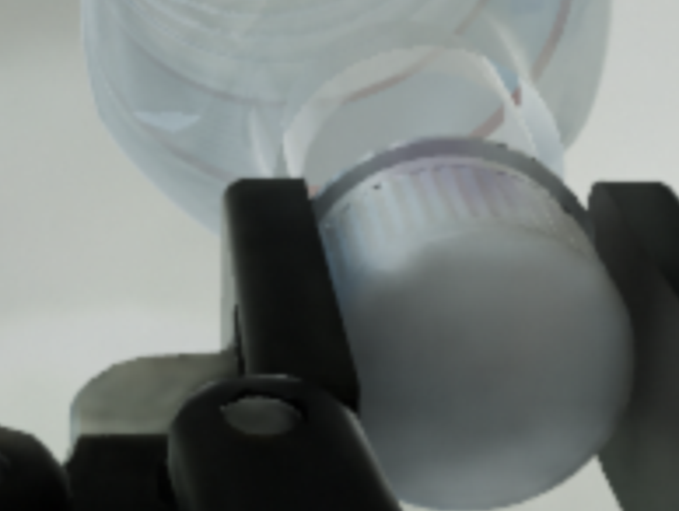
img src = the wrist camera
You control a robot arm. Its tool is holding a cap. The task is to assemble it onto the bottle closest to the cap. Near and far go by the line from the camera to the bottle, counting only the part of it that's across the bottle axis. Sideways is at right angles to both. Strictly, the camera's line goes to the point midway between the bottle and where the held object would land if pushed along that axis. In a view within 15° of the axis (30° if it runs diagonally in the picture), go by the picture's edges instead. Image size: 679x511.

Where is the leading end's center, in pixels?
(438, 282)
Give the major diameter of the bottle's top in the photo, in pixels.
245 px
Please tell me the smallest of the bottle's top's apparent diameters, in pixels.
217 px
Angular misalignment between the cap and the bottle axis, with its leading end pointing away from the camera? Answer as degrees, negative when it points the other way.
2
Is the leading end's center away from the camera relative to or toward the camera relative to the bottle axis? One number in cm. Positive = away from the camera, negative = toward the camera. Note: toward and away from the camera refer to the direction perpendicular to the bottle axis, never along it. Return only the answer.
0.1
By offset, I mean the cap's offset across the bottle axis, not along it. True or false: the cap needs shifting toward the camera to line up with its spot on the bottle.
True
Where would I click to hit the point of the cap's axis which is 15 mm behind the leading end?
(471, 367)
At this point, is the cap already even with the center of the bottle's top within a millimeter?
No
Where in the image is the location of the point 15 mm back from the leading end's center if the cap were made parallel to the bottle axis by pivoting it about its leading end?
(475, 372)
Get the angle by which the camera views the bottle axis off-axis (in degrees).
27°
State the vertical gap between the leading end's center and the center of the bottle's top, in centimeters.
1.6 cm
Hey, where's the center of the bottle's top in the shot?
(419, 183)
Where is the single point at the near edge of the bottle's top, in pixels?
(375, 80)
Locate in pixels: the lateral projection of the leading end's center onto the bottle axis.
(452, 260)
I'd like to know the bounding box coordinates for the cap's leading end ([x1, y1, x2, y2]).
[276, 132, 599, 425]
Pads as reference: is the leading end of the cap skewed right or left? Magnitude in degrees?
0°
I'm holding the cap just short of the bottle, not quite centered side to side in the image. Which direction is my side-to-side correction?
Rightward.
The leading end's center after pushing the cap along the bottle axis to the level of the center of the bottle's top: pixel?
(405, 204)
